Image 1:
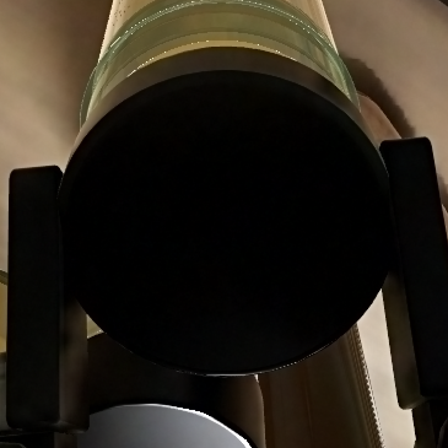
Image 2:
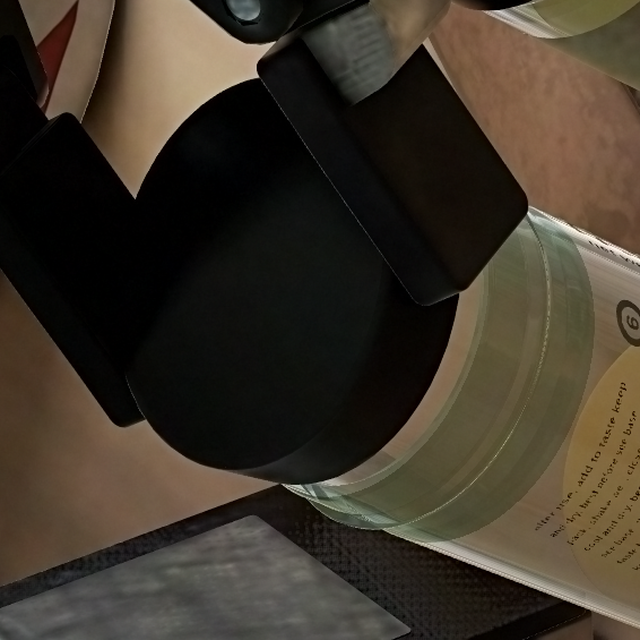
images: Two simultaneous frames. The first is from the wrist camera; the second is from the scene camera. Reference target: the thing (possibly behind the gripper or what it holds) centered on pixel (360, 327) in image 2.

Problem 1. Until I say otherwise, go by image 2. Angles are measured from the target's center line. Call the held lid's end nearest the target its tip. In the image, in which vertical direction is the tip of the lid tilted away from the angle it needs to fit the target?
Up

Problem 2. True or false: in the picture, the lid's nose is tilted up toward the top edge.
True

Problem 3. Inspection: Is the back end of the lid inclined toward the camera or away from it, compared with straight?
The back end is inclined 5° toward the camera.

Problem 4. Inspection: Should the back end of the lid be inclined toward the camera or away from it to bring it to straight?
The back end should be inclined 5° away from the camera.

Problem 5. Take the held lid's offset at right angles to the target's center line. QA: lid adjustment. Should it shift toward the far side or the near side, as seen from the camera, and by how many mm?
Near side, 2.0 mm

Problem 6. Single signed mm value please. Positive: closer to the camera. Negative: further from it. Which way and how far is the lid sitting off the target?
-2.0

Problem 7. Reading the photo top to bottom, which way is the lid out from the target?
Toward the top
